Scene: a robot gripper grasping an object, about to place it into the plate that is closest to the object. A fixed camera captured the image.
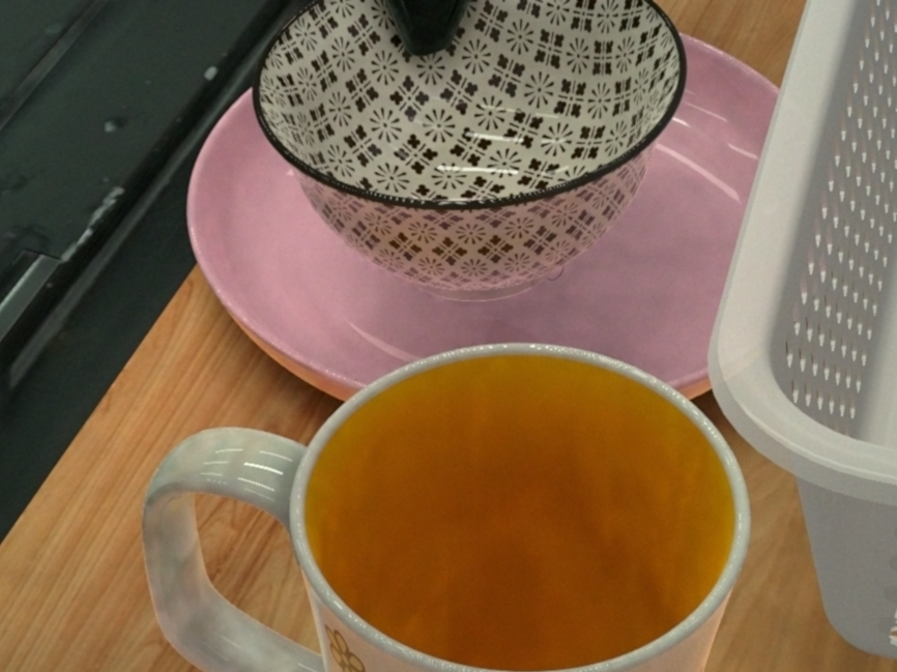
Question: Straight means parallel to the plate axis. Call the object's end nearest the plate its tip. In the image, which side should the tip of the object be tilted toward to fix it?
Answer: Left
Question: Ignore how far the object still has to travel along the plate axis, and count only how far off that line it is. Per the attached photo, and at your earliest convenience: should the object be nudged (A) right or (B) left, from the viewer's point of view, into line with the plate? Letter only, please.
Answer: A
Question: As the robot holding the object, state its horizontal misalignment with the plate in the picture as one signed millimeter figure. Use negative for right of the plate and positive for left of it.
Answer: +9.2 mm
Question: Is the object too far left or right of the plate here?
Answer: left
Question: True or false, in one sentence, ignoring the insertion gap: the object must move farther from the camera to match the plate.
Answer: True, it must move farther from the camera.
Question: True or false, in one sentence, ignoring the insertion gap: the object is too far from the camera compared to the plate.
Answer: False, it is not too far from the camera.
